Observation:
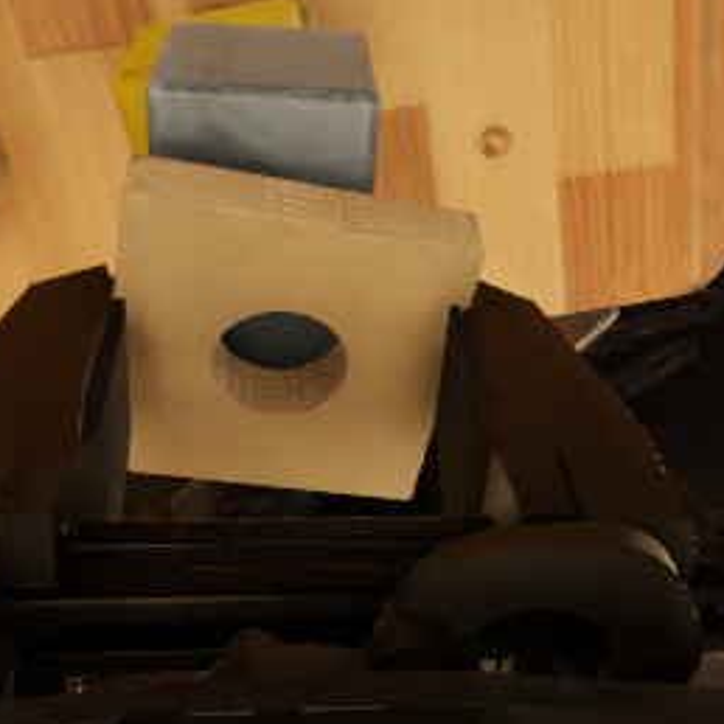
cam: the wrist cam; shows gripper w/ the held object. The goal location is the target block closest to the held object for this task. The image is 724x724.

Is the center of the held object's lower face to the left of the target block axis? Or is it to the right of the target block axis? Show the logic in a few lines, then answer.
Leading end at [283, 319], target block at [261, 298]
Gap along the axis ≈ 5.4 mm
Pushed straight on, it lands at [283, 299]
Its miss has a component of 22.7 px to the right
Scale that way ≈ 7.38 px/mm
Offset = 22.7 / 7.38 = 3.1 mm
Final answer: right
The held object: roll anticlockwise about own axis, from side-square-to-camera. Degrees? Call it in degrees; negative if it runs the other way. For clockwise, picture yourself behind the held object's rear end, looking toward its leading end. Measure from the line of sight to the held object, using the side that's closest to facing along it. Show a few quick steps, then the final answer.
Across its leading end, its midline runs from [117, 300] to [439, 337]
Square to the camera, that would run from [117, 319] to [443, 319]
So it's rolled about 8° clockwise
Final answer: -8
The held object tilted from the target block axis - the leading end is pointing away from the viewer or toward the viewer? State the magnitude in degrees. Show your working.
If it were straight, the held object would be seen about 31° from end-on
It's seen about 38° from end-on
Its rear end leans 38 - 31 = 7° away from the viewer, so its leading end points toward the viewer
Final answer: 7 degrees toward
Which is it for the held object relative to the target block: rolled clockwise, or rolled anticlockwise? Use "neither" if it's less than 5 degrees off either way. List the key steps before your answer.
Across its leading end, its midline runs from [117, 300] to [439, 337]
Matched to the target block, that would run from [117, 316] to [442, 322]
So it's rolled about 7° clockwise
Final answer: clockwise
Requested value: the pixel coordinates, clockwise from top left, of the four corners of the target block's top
[143, 82], [384, 93], [356, 474], [155, 473]
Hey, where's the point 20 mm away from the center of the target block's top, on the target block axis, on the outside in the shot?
[256, 381]
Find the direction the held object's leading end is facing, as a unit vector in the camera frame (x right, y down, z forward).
[-0.10, -0.56, 0.82]
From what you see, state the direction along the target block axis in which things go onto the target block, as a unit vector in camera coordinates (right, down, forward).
[-0.10, -0.46, 0.88]
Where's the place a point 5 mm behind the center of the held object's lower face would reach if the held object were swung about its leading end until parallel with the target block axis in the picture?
[283, 339]
